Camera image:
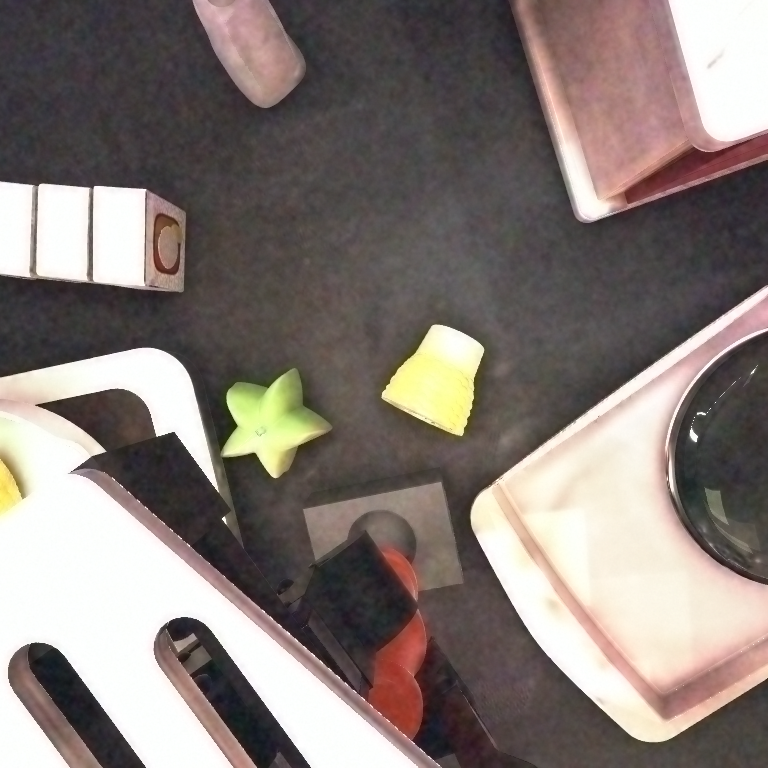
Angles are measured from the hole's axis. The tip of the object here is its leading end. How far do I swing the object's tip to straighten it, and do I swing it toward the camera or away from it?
5°, toward the camera

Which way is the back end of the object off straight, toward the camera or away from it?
Toward the camera, by 5°.

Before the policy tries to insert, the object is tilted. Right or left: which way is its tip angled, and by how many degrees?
Left, 3 degrees
